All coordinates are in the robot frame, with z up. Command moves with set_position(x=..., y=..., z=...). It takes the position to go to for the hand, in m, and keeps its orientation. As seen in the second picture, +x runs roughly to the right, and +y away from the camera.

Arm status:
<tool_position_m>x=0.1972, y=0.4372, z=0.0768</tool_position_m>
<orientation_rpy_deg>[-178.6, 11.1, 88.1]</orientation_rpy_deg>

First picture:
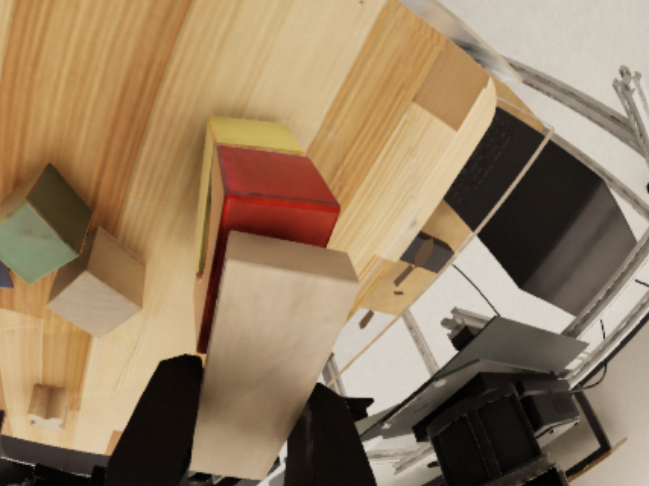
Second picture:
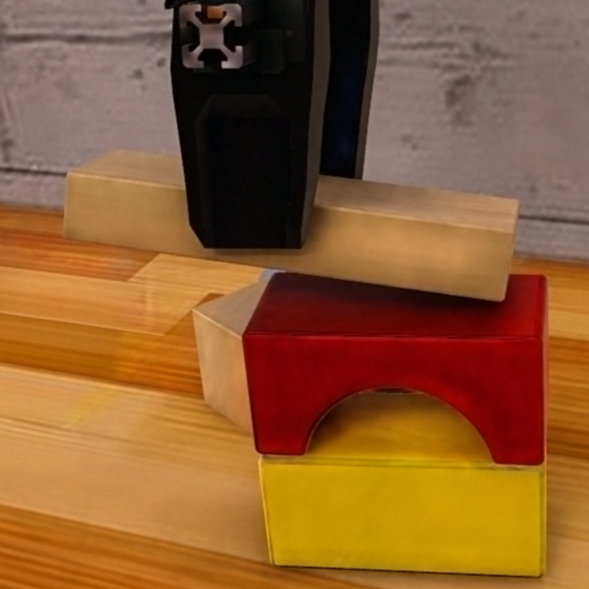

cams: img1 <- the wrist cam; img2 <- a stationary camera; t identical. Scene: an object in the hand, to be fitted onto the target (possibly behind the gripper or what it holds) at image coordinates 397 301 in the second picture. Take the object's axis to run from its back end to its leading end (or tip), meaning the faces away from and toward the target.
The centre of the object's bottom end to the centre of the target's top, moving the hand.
set_position(x=0.2188, y=0.4370, z=0.0653)
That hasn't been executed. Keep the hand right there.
set_position(x=0.1972, y=0.4372, z=0.0768)
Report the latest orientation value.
[-178.6, 11.1, 88.1]
